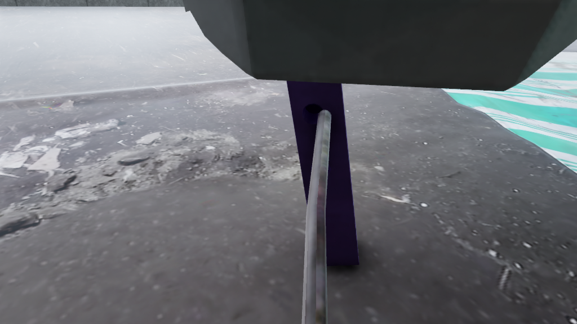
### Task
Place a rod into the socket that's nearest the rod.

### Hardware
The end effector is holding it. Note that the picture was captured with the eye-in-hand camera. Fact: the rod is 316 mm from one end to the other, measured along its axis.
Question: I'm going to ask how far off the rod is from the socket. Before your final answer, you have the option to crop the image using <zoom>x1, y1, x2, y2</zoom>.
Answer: <zoom>280, 60, 380, 160</zoom>
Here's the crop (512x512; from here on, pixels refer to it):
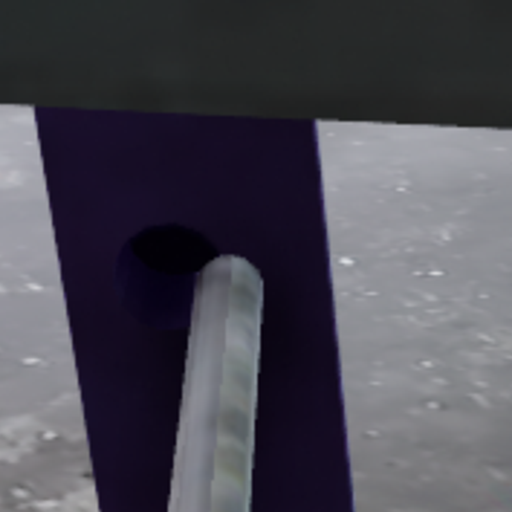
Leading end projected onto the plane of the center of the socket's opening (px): (229, 275)
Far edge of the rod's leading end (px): (225, 303)
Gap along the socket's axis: 0.4 mm
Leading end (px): (229, 276)
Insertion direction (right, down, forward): [0.12, -0.44, 0.89]
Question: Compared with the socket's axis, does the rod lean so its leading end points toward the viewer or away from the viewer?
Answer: Toward
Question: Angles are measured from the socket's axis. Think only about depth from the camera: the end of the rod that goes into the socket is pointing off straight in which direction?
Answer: Toward the camera
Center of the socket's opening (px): (168, 277)
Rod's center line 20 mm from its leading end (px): (223, 373)
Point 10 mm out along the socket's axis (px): (163, 307)
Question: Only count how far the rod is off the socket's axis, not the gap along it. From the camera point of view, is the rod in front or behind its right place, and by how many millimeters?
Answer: In front, 1.1 mm
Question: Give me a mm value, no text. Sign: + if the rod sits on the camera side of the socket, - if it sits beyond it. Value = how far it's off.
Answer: 1.1
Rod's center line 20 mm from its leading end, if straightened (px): (224, 338)
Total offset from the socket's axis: 6.8 mm
